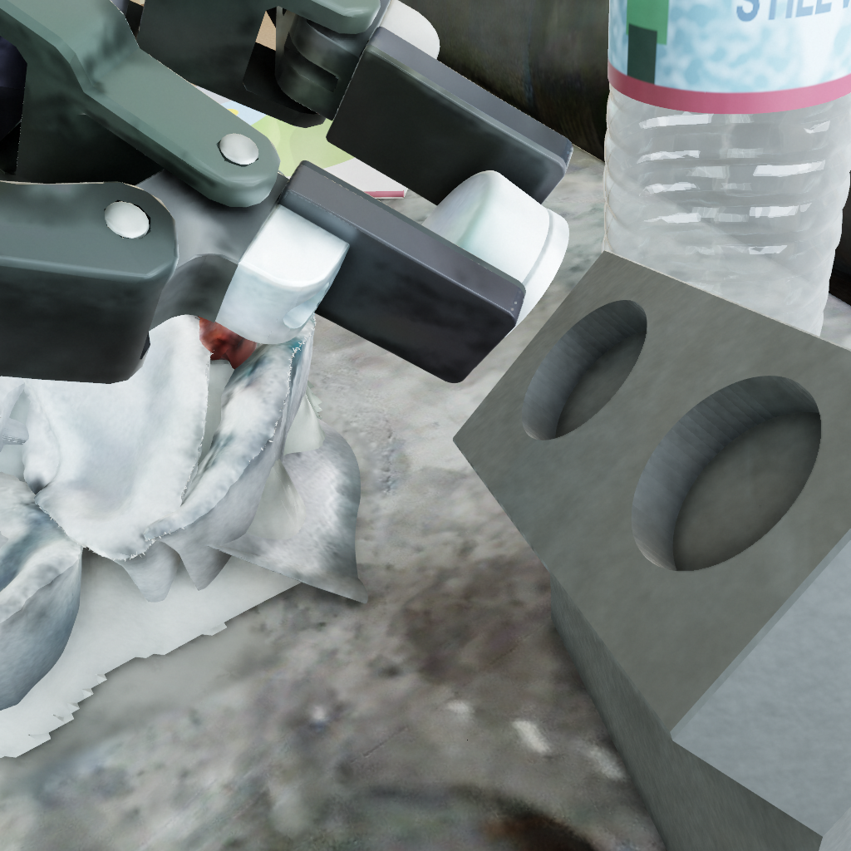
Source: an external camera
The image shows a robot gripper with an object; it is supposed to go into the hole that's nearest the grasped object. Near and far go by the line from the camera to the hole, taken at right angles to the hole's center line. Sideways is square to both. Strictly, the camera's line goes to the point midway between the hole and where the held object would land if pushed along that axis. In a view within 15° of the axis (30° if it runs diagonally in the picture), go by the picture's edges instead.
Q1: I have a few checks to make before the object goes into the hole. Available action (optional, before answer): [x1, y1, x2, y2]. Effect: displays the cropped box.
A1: [380, 160, 750, 530]
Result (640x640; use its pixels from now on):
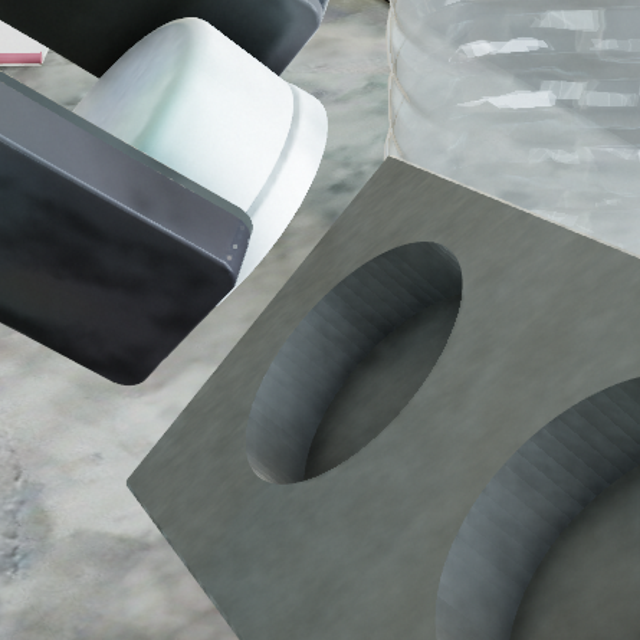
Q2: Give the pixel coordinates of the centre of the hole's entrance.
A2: x=348, y=361
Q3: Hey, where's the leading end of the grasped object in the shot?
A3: x=218, y=220
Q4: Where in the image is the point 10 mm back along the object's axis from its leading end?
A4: x=141, y=157
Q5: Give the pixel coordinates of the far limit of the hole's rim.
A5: x=300, y=320
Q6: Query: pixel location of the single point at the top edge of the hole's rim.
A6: x=445, y=246
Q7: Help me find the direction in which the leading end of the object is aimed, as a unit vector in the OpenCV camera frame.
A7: [0.76, 0.53, 0.38]
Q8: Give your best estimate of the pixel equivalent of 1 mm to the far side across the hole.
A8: 4.5
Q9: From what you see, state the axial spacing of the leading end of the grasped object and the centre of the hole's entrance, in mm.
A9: 21.3
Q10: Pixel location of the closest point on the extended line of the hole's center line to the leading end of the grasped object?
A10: x=196, y=237
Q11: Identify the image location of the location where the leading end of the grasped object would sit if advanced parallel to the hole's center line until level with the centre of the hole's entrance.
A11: x=371, y=346
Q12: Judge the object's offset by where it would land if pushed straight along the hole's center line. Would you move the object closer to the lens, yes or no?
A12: No
